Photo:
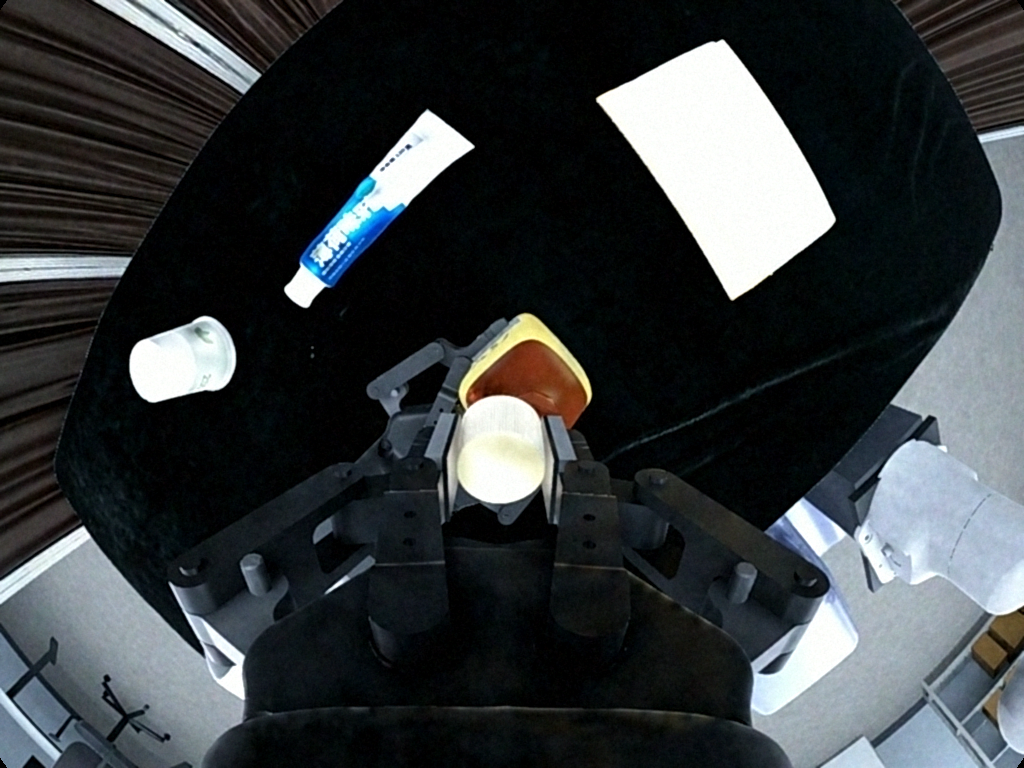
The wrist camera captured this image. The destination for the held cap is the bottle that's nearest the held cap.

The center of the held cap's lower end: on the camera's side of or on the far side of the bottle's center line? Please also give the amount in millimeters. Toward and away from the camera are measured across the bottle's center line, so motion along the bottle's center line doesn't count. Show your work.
Leading end at (501, 430), bottle at (533, 434)
Gap along the axis ≈ 4.5 mm
Pushed straight on, it lands at (502, 427)
Its miss has a component of 8.5 px towards the camera
Scale that way ≈ 2.45 px/mm
Offset = 8.5 / 2.45 = 3.5 mm
Answer: 3.5 mm to the camera's side

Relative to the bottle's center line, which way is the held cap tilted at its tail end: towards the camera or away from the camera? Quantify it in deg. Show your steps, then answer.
If it were straight, the held cap would be seen about 18° from end-on
It's seen about 31° from end-on
Its tail end leans 31 - 18 = 13° away from the camera, so its leading end points towards the camera
Answer: 13° away

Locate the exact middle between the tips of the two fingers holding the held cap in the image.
(500, 447)

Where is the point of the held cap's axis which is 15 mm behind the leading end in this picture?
(501, 453)

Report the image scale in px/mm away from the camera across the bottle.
2.4

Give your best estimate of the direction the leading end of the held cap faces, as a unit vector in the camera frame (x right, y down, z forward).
[-0.01, -0.43, 0.90]

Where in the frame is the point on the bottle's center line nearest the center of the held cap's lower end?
(534, 438)
